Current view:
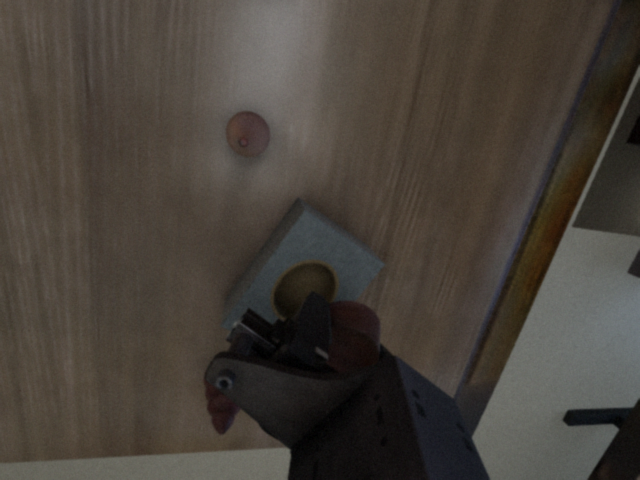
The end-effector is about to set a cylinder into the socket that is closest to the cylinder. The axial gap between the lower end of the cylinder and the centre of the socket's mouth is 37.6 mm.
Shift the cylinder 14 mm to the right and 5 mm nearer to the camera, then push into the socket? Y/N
No. That move goes the wrong way. Swing the cylinder's tail end 24 deg to the right and 2 deg nearer to the camera, pivoting on its leading end. Move the cylinder 14 mm to the left and 5 mm nearer to the camera. Then push it straight in.
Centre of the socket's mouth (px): (305, 292)
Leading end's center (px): (343, 328)
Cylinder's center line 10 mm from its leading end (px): (340, 343)
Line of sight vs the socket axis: 31 deg
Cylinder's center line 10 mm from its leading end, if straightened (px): (349, 341)
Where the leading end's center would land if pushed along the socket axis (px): (328, 292)
